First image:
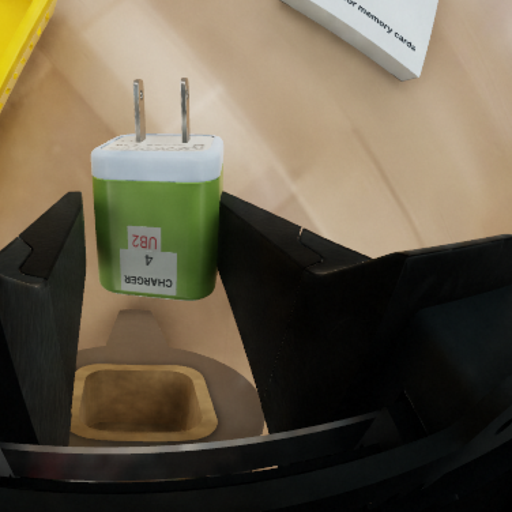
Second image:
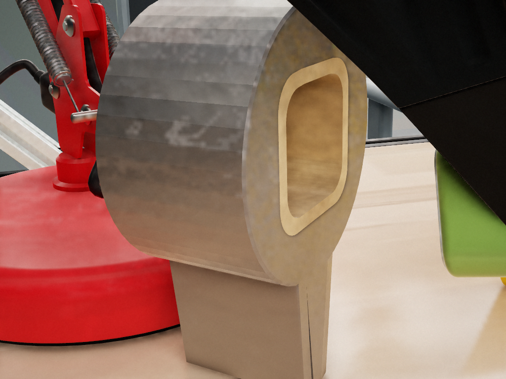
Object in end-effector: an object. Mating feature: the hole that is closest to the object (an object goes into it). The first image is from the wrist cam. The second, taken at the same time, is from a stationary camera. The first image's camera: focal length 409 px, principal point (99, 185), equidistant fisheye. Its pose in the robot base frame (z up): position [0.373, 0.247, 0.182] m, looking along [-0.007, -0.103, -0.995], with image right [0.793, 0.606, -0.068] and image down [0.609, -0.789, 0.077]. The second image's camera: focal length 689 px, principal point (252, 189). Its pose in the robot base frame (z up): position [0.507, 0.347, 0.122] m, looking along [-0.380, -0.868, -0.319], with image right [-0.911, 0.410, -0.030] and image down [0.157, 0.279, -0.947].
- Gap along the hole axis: 37.2 mm
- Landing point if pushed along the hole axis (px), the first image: (154, 381)
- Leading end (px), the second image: (451, 205)
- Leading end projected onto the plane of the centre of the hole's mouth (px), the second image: (308, 185)
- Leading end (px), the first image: (162, 274)

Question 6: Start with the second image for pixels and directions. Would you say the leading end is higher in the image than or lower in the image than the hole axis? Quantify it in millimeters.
Lower, 11.0 mm

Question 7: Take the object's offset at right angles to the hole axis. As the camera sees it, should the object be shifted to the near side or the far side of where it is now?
the far side
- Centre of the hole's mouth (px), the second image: (316, 144)

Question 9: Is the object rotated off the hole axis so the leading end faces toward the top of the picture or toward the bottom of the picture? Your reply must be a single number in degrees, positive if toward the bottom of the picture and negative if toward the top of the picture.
12
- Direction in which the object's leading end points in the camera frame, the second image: [-0.88, 0.07, 0.47]
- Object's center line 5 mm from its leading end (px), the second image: (473, 204)
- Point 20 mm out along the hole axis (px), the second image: (389, 152)
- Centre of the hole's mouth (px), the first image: (139, 397)

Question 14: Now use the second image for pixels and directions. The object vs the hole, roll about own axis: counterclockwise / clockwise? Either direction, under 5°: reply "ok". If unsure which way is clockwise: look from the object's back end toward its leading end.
Clockwise
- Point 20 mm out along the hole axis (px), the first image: (143, 340)
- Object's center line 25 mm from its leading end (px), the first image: (162, 193)

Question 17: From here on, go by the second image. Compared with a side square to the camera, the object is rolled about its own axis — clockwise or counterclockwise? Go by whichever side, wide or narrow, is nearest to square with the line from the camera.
Counterclockwise

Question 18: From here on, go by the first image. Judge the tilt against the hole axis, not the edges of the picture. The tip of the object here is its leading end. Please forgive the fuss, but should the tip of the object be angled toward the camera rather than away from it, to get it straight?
Yes

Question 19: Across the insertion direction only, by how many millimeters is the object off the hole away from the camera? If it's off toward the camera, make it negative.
+10.3 mm
